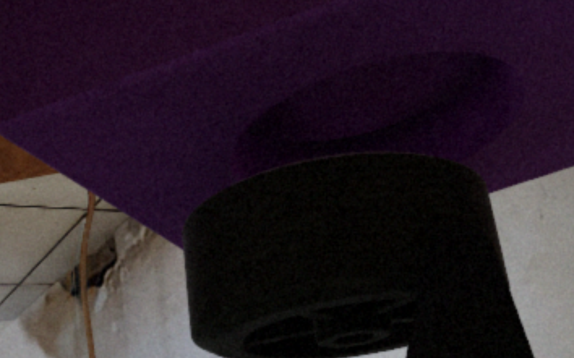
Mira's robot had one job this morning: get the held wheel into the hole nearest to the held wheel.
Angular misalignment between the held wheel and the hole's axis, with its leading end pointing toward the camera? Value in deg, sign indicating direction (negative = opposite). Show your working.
If it were straight, the held wheel would be seen about 69° from end-on
It's seen about 69° from end-on
Its tail end leans 69 - 69 = 0°
Final answer: 0

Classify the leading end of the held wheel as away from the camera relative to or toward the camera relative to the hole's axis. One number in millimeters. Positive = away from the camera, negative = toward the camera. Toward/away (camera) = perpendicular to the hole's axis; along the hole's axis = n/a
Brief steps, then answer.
Leading end at x=333, y=201, hole at x=378, y=137
Gap along the axis ≈ 9.9 mm
Pushed straight in, it lands at x=316, y=137
Its miss has a component of 16.6 px toward the camera
Scale that way ≈ 2.96 px/mm
Offset = 16.6 / 2.96 = 5.6 mm
Final answer: -5.6

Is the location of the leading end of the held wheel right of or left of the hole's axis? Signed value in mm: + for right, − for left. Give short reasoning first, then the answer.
Leading end at x=333, y=201, hole at x=378, y=137
Gap along the axis ≈ 9.9 mm
Pushed straight in, it lands at x=316, y=137
Its miss has a component of 60.5 px left
Scale that way ≈ 7.01 px/mm
Offset = 60.5 / 7.01 = 8.6 mm
Final answer: -8.6

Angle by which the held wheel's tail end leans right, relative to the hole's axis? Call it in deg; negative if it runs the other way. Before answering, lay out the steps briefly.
Leading end at x=333, y=201
10 mm back along its center line: x=344, y=271
If it were straight, that would be at x=351, y=269
The difference has a component of 7.4 px left
At about 7.62 px/mm, that's 7.4 / 7.62 = 1.0 mm
Its tail end leans asin(1.0 / 10) = 6° that way, so its leading end points right
Final answer: -6
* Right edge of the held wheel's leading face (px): x=470, y=175
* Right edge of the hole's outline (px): x=525, y=95
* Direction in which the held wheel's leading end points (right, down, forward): [-0.14, -0.92, 0.37]
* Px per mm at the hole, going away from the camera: 2.9
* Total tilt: 6°
